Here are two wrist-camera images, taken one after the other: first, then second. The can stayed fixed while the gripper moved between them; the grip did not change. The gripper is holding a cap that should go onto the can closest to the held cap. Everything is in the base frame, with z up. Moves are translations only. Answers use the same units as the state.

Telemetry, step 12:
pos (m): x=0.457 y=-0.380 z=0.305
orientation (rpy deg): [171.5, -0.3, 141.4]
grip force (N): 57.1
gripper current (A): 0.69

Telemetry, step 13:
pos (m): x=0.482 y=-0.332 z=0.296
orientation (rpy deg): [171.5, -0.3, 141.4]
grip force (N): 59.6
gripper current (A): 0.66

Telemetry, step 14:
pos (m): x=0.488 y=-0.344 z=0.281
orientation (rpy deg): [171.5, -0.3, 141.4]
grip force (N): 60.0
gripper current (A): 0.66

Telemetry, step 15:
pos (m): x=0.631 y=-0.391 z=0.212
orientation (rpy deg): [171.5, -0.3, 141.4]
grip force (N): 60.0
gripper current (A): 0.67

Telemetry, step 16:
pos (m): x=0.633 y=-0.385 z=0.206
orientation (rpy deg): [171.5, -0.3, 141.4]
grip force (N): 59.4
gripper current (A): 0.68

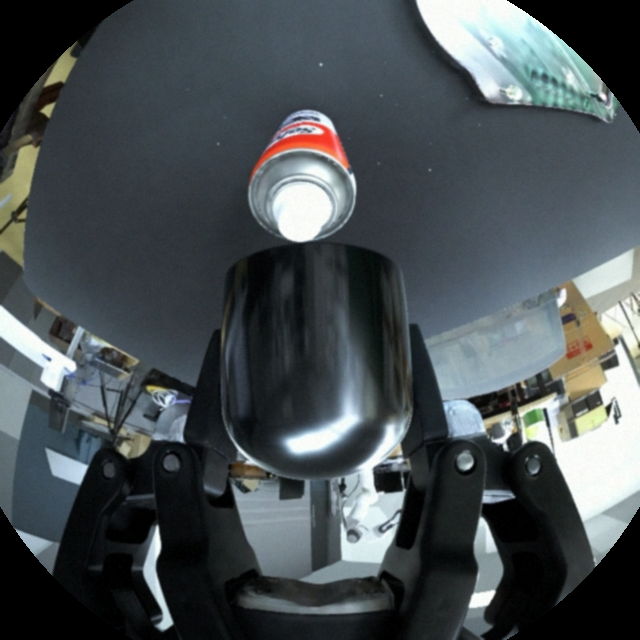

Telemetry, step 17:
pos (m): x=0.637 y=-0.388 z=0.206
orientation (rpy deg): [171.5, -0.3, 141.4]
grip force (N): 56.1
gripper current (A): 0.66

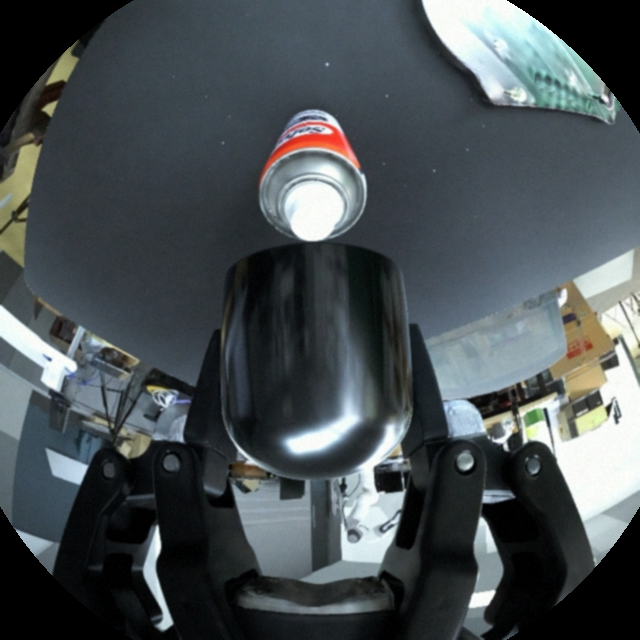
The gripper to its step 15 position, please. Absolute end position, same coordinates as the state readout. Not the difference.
x=0.631 y=-0.391 z=0.212
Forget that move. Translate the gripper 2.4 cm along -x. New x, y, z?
x=0.613 y=-0.388 z=0.206
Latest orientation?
[171.5, -0.3, 141.4]
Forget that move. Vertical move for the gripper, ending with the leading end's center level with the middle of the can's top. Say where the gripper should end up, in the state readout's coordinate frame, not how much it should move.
x=0.637 y=-0.388 z=0.172
